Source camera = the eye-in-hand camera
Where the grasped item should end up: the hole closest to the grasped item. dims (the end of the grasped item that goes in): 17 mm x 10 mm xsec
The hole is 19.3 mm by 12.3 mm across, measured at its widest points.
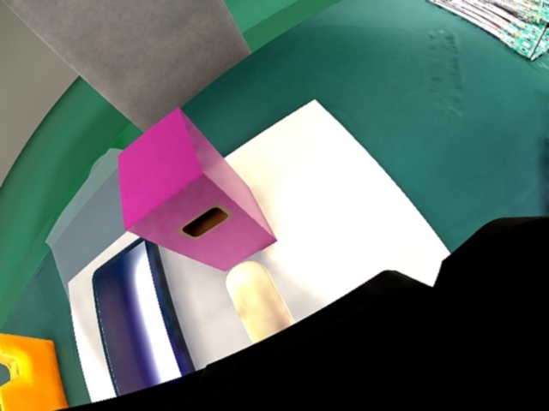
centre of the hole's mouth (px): (205, 223)
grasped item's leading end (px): (241, 266)
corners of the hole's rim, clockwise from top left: (179, 229), (216, 205), (230, 216), (195, 238)
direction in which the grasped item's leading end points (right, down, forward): [-0.44, -0.74, 0.51]
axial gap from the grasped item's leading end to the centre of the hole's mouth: 22.9 mm
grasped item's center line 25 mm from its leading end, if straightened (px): (268, 322)
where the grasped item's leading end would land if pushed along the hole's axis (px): (222, 221)
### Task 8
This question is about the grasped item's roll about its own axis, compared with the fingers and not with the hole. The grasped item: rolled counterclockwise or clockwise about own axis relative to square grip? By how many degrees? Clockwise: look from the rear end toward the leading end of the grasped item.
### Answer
clockwise, 1.2°
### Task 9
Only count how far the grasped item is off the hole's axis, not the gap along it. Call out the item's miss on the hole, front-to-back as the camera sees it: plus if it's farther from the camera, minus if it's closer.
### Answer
+3.6 mm
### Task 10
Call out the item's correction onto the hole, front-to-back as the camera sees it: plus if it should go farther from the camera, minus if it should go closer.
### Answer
-3.6 mm
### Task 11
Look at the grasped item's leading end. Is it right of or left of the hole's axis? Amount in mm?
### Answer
right, 7.1 mm
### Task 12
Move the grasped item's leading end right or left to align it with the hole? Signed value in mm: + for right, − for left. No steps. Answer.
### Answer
-7.1
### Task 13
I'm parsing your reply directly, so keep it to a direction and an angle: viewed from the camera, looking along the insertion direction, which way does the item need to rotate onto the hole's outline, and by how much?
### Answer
counterclockwise 5.4°
